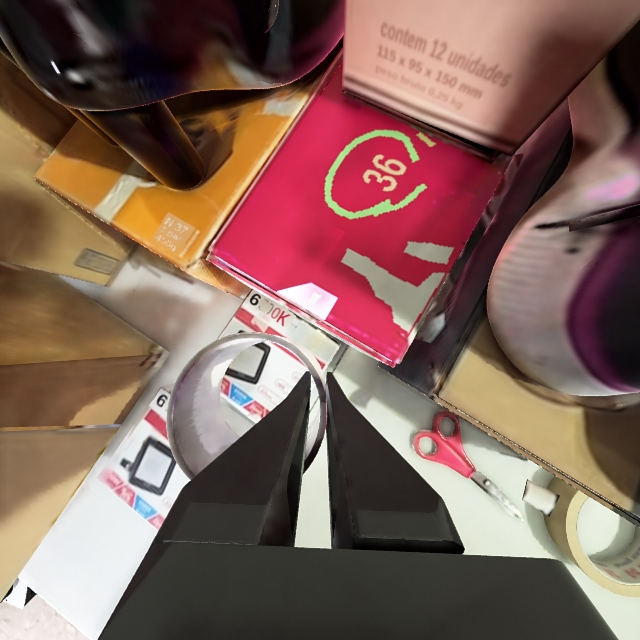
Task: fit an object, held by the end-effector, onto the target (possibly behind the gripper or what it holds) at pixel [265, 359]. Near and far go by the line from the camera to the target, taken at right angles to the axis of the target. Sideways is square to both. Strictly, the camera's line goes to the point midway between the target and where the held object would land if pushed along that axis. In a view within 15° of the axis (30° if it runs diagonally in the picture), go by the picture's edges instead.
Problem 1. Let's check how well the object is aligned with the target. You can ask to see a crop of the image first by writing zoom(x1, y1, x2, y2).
zoom(110, 240, 430, 560)
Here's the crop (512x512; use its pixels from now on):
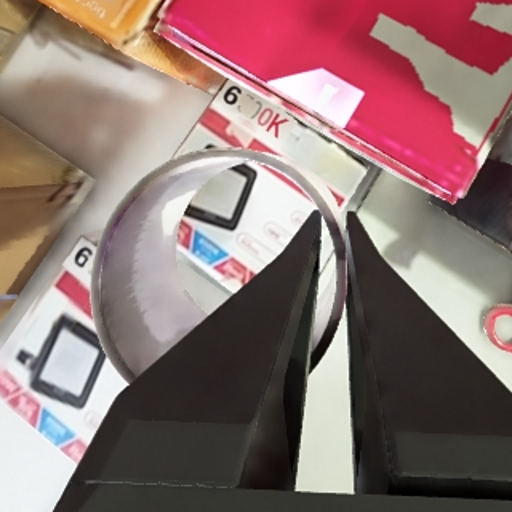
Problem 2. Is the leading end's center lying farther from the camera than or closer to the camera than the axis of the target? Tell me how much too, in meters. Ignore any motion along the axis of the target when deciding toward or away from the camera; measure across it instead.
0.008 m closer
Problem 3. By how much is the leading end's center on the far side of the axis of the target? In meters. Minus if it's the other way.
-0.008
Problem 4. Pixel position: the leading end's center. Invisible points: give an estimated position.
(257, 241)
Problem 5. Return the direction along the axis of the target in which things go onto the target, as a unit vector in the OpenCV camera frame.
[0.04, 0.11, 0.99]
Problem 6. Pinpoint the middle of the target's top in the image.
(249, 191)
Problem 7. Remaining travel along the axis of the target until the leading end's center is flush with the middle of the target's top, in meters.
Unclear at this size: probably 0.034 to 0.054 m. A closer look would settle it.
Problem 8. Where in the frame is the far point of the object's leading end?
(177, 286)
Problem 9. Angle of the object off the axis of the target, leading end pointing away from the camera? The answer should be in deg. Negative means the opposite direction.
2.2
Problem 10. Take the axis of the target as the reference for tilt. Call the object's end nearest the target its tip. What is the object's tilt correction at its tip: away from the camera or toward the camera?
The tip needs 2.2° toward the camera.
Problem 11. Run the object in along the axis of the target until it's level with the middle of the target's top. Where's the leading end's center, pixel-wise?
(279, 222)
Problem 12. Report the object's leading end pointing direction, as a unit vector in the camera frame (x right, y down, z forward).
[0.01, 0.14, 0.99]
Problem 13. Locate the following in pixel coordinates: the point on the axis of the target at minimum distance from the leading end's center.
(218, 201)
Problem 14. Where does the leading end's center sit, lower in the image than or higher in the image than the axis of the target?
lower
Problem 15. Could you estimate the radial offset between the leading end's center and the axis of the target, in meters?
0.026
